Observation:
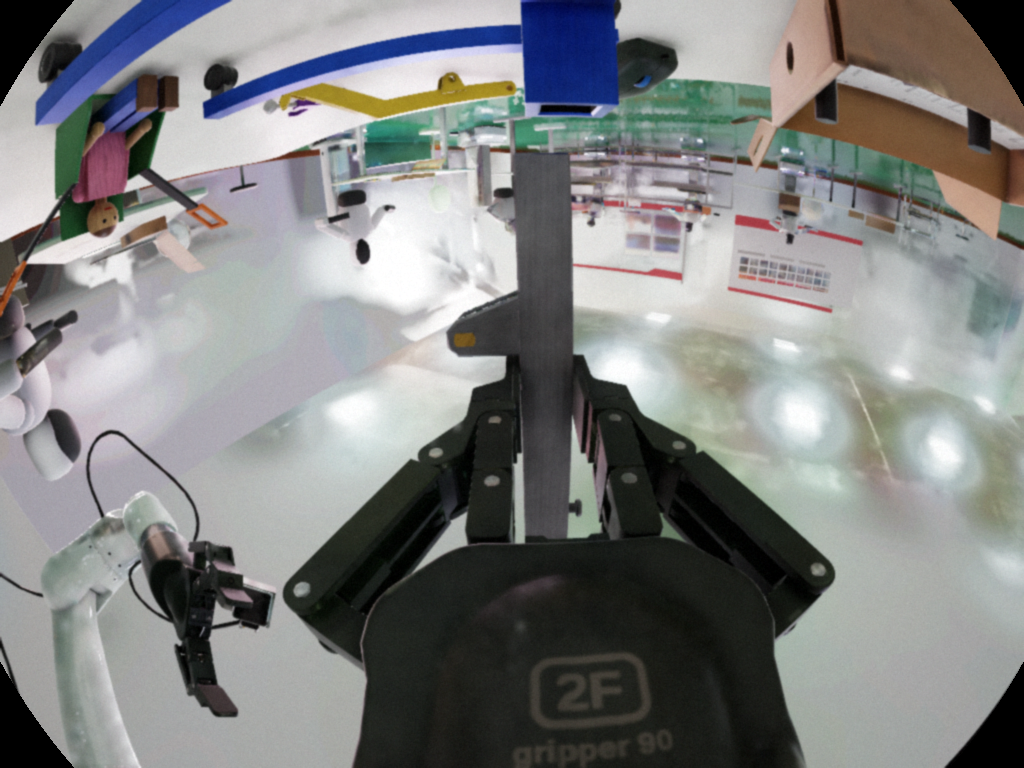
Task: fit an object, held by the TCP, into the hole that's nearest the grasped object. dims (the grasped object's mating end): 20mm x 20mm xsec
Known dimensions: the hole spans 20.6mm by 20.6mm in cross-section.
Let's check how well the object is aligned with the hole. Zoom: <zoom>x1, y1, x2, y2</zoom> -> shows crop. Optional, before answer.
<zoom>330, 0, 650, 320</zoom>
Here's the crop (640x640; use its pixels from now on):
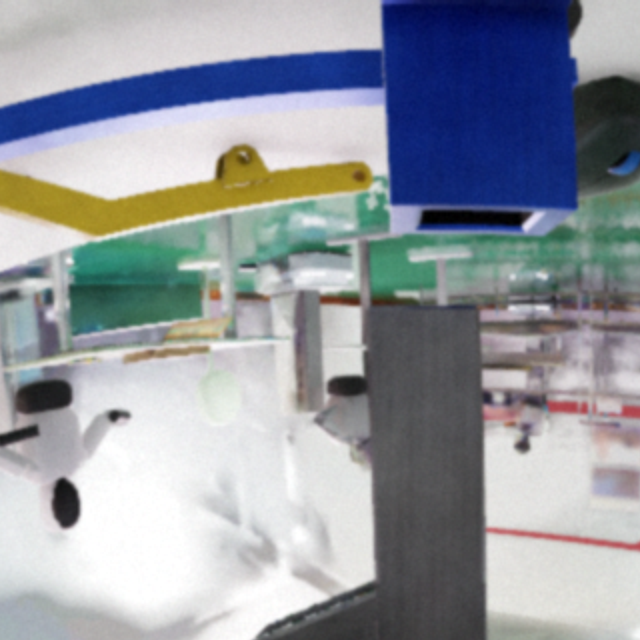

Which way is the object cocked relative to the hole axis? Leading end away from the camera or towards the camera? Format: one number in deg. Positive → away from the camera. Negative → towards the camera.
9

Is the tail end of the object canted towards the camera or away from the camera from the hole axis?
towards

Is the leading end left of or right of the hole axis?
left

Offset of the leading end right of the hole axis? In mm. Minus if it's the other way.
-11

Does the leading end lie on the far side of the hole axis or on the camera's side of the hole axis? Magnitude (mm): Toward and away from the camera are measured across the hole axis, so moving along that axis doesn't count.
Can't tell exactly from this view: somewhere between 10 mm to the camera's side and 0 mm. I'd look again from closer, or from another side.

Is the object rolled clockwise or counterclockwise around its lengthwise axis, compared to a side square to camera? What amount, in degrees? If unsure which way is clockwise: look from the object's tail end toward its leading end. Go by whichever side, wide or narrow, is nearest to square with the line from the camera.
clockwise, 3 degrees

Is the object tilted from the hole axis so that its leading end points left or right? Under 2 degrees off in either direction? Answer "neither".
neither

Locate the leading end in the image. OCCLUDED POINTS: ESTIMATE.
[420, 316]

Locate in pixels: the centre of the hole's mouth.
[475, 220]

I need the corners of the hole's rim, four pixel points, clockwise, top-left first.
[421, 210], [542, 213], [523, 231], [417, 229]

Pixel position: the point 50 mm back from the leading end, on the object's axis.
[428, 575]

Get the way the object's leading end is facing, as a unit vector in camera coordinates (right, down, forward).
[-0.04, -0.94, -0.34]

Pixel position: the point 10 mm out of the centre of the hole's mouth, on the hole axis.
[477, 270]

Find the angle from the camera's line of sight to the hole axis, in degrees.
80 degrees

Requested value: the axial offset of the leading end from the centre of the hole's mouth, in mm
19 mm

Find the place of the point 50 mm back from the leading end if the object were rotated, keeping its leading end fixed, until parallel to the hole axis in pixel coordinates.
[425, 568]

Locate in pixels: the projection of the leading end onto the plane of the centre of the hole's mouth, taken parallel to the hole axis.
[416, 218]

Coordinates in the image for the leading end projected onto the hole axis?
[478, 317]

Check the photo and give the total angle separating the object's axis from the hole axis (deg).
9 degrees
